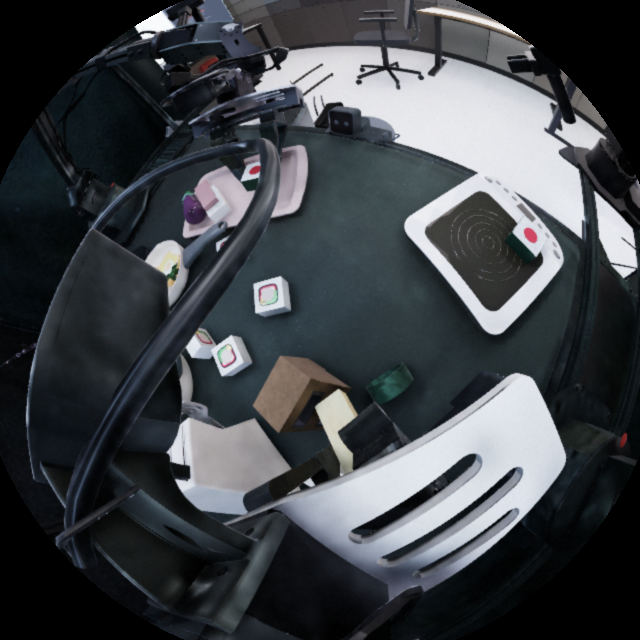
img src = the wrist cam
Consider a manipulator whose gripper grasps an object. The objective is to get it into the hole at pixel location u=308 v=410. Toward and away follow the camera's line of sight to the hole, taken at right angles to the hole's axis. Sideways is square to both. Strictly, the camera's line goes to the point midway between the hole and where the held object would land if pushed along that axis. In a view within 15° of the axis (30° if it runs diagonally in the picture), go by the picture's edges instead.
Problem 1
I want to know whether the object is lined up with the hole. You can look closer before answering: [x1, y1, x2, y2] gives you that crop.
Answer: [280, 330, 390, 440]
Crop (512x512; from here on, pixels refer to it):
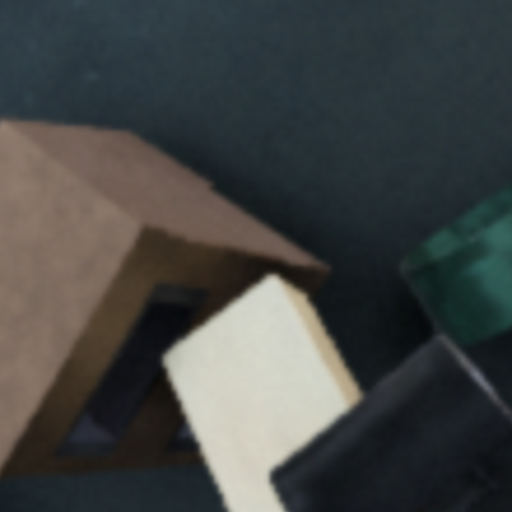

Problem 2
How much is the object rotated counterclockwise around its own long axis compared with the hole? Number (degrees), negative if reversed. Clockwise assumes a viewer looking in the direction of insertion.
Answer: -8

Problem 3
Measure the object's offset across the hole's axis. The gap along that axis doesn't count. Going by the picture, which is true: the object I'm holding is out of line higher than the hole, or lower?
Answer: higher

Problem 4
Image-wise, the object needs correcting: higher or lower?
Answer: Lower

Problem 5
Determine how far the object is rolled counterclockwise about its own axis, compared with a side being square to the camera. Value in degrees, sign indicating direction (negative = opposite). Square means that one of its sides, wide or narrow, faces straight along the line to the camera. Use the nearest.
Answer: +20

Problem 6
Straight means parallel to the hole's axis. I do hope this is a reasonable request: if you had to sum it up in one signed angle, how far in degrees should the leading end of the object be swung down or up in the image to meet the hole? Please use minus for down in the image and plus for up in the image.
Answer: -23°

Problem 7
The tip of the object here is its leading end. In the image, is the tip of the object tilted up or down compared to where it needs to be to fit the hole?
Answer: up

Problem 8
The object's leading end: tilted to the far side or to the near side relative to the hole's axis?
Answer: far side

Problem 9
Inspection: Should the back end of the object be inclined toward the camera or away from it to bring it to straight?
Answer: The back end should be inclined 8° away from the camera.

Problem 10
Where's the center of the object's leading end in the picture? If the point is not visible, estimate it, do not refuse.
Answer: (231, 323)

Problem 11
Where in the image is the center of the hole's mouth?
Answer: (132, 374)

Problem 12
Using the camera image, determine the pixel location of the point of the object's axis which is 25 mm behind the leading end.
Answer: (289, 438)

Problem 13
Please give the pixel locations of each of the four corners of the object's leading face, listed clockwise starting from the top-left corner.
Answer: (160, 355), (274, 271), (302, 289), (191, 371)

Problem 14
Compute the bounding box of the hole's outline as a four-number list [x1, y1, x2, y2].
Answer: [67, 300, 196, 442]

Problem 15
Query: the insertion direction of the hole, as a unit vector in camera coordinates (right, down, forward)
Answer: [-0.70, -0.36, 0.62]

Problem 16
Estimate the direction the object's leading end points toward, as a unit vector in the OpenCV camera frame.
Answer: [-0.34, -0.54, 0.77]

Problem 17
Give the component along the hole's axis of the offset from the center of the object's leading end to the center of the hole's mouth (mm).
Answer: 8 mm

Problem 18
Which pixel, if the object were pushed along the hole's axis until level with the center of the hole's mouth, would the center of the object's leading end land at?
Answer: (199, 299)

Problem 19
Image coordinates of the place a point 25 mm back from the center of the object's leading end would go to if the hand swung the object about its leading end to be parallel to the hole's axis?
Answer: (342, 402)

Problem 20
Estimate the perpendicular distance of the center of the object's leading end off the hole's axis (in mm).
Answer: 18 mm
